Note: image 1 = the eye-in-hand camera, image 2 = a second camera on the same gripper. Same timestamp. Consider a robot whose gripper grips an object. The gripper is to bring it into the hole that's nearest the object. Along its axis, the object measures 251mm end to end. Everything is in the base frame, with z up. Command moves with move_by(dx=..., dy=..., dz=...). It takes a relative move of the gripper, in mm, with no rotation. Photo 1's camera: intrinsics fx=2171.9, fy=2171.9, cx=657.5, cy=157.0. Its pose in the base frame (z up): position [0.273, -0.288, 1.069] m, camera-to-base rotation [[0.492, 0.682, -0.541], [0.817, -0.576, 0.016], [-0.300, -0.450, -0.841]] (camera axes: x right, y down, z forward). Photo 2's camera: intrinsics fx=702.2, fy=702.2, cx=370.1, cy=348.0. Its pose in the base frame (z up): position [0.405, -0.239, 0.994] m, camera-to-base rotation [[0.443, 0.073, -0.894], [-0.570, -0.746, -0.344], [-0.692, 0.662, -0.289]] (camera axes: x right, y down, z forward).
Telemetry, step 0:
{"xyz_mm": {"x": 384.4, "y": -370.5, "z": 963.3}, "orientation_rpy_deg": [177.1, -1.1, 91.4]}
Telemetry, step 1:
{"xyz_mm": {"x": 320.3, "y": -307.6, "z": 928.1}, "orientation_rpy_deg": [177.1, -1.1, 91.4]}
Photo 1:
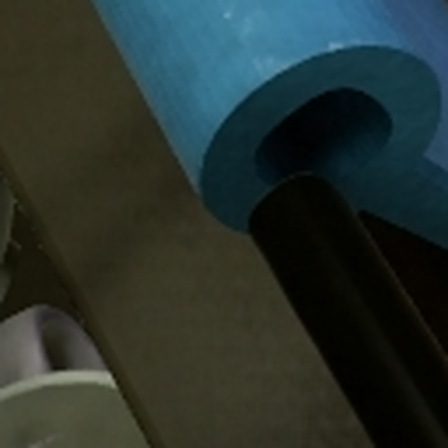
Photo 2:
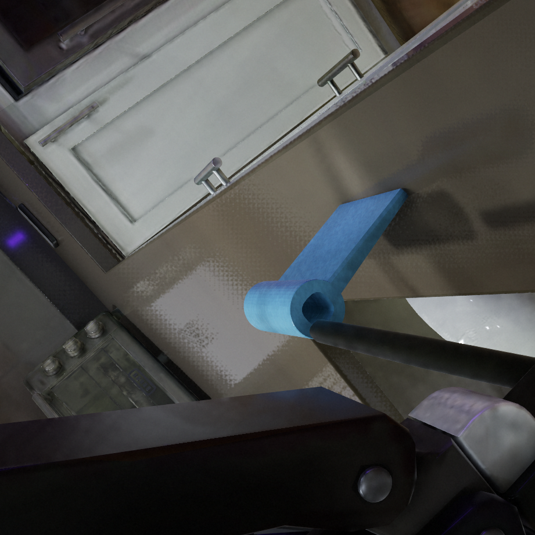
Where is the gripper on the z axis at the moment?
928.1 mm
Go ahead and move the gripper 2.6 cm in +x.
move_by(dx=26.0, dy=0.0, dz=0.0)
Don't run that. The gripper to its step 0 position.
move_by(dx=64.1, dy=-62.9, dz=35.2)
